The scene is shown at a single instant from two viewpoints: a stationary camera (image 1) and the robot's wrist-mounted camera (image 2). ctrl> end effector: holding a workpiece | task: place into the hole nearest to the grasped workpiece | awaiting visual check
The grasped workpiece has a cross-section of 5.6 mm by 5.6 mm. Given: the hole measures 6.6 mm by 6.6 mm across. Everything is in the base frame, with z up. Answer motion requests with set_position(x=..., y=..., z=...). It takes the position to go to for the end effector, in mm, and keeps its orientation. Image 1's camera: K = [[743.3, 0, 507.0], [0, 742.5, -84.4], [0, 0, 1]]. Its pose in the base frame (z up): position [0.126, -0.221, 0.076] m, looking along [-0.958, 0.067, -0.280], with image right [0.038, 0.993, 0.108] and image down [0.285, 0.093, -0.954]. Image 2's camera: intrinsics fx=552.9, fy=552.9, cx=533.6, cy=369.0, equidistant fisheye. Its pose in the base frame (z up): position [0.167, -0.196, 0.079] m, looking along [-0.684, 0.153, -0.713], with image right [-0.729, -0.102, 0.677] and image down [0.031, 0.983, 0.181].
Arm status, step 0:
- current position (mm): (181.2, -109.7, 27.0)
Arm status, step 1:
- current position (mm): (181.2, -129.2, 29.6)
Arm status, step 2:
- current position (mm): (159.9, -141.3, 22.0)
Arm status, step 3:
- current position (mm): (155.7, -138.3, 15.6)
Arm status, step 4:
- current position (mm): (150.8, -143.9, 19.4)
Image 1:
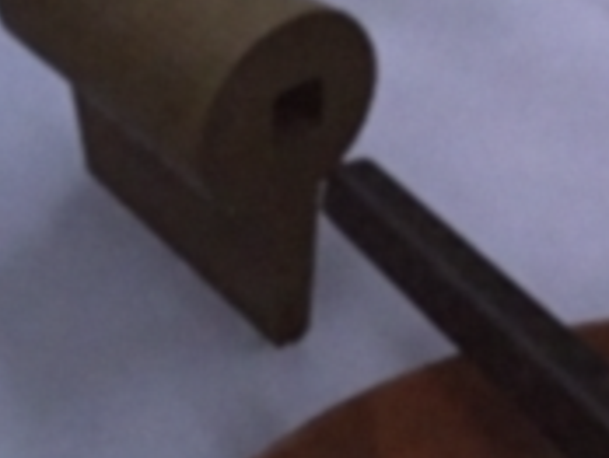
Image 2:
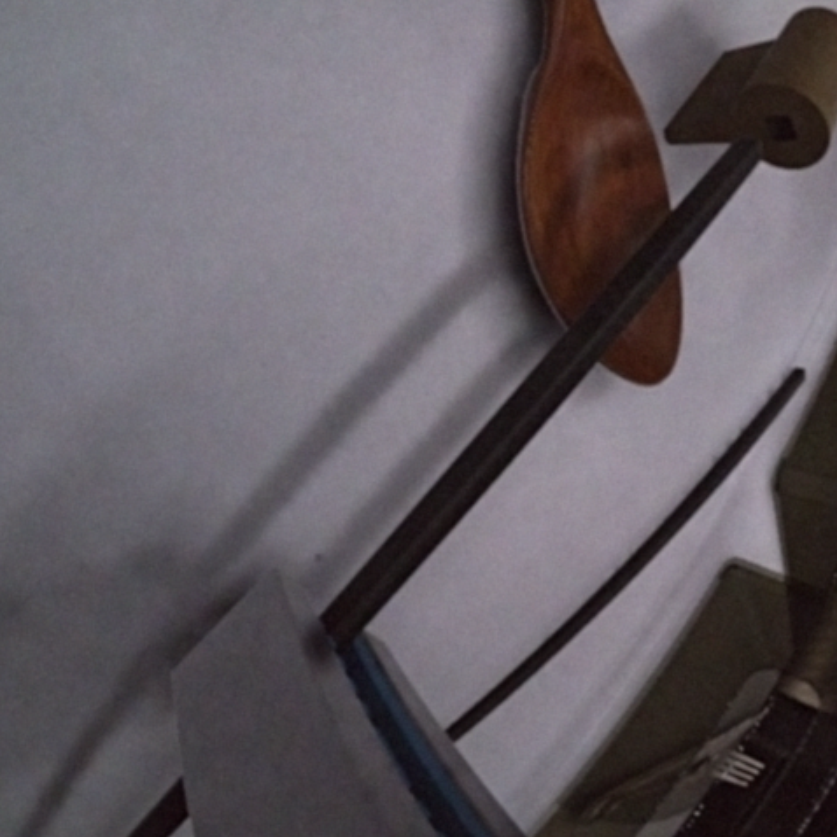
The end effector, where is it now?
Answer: (150.8, -143.9, 19.4)

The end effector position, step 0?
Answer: (181.2, -109.7, 27.0)

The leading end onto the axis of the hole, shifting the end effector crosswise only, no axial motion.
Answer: set_position(x=151.0, y=-144.0, z=24.3)

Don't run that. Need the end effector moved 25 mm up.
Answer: set_position(x=150.8, y=-143.9, z=44.4)
